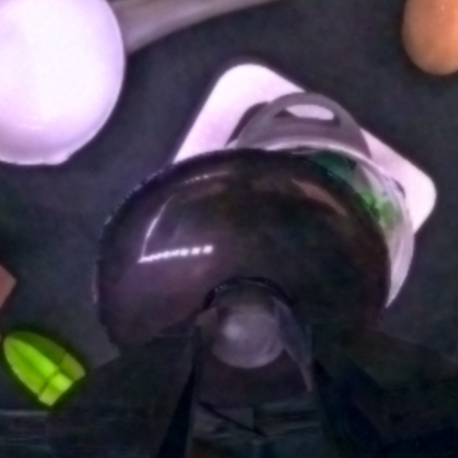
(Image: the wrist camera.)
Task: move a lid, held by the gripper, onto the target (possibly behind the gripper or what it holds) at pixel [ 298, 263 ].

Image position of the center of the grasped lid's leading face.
[242, 295]
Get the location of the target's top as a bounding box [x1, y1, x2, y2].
[174, 142, 414, 353]
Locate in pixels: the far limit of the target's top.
[313, 351]
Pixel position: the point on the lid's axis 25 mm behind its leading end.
[245, 337]
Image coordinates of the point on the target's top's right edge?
[414, 236]
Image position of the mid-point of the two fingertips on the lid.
[246, 315]
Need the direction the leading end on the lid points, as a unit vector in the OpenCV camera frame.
[0.01, -0.48, 0.88]
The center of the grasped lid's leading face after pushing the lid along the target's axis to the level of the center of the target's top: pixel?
[237, 249]
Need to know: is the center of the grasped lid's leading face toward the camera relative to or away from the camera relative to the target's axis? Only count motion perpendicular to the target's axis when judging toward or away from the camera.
toward
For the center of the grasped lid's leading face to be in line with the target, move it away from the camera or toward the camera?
away
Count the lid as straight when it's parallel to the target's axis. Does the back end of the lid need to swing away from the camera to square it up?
Yes
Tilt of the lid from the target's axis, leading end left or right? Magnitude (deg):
right, 1 degree
